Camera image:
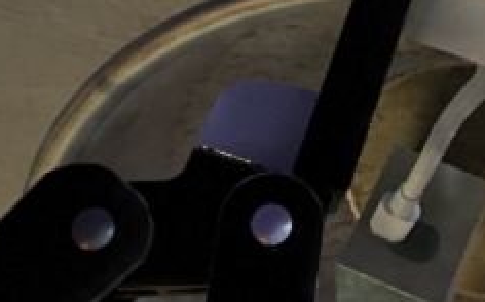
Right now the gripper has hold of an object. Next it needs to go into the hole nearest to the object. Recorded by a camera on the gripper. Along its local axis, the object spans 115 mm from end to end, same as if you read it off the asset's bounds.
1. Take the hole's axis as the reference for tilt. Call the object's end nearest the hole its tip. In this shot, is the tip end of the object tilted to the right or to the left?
It's tilted to the left.
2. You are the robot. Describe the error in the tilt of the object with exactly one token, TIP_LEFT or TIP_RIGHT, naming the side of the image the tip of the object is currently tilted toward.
TIP_LEFT
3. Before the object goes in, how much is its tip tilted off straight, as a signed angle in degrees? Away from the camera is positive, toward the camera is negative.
+3.4°
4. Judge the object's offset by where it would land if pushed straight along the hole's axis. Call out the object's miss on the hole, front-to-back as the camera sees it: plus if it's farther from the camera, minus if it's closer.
-1.1 mm
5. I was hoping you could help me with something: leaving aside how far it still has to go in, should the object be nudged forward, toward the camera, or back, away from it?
back
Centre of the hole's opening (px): (412, 239)
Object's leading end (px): (382, 236)
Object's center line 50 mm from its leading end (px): (440, 151)
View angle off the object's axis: 21.9 deg
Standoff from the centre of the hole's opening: 1.8 mm
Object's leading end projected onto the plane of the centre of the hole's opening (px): (381, 239)
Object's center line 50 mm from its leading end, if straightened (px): (391, 128)
